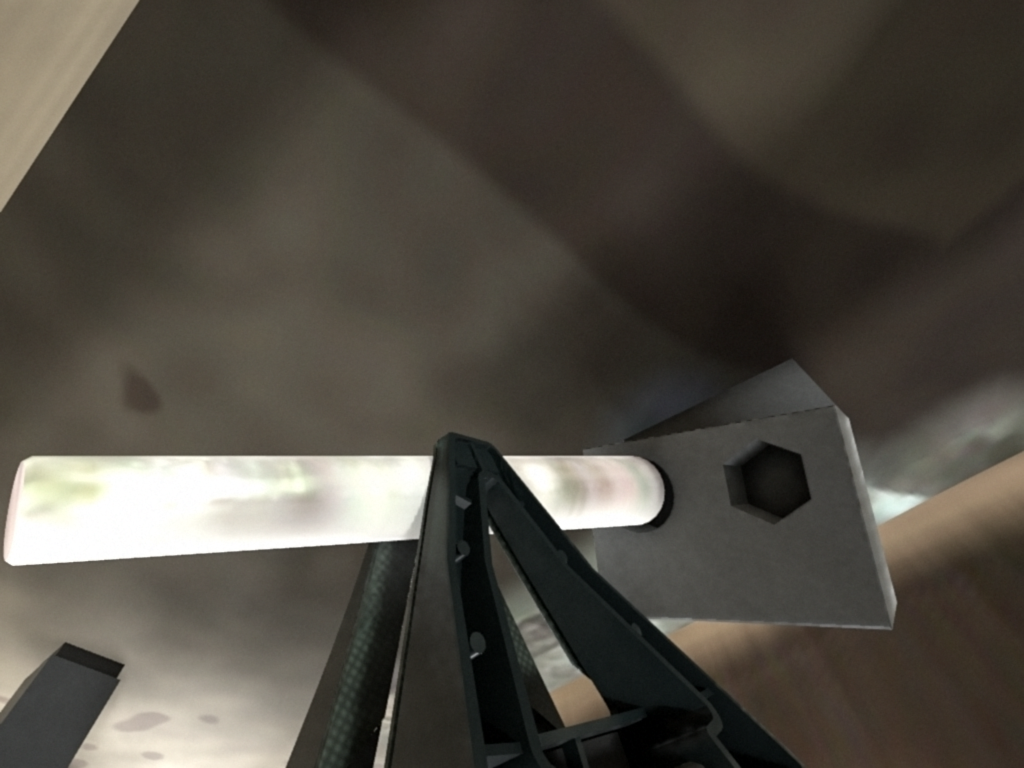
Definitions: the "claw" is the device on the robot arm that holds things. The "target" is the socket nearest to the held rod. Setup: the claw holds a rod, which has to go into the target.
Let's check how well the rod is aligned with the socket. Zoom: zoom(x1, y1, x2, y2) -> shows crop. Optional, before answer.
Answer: zoom(520, 430, 740, 650)
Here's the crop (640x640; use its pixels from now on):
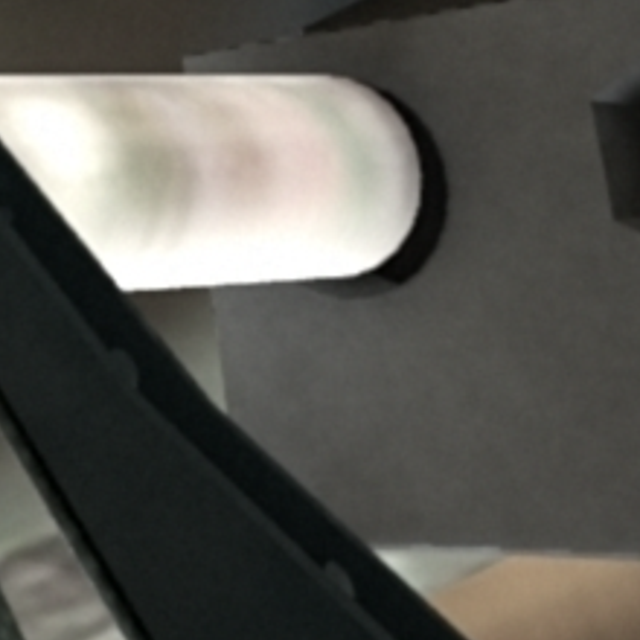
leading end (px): [330, 174]
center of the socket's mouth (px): [342, 187]
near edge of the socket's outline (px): [448, 184]
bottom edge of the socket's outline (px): [351, 300]
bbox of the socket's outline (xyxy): [245, 78, 448, 299]
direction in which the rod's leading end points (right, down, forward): [0.66, 0.14, 0.74]
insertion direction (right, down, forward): [0.61, 0.15, 0.77]
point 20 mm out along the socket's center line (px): [266, 190]
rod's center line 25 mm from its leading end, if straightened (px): [231, 176]
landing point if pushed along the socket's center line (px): [339, 174]
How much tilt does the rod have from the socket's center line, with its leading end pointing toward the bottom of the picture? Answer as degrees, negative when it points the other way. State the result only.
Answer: -0.2
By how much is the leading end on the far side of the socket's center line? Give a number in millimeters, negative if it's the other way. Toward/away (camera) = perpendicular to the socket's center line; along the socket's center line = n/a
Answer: 0
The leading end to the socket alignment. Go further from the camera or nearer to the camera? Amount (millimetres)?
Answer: 0 mm
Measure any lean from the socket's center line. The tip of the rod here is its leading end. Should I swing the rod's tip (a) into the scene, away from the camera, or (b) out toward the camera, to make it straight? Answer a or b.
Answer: a
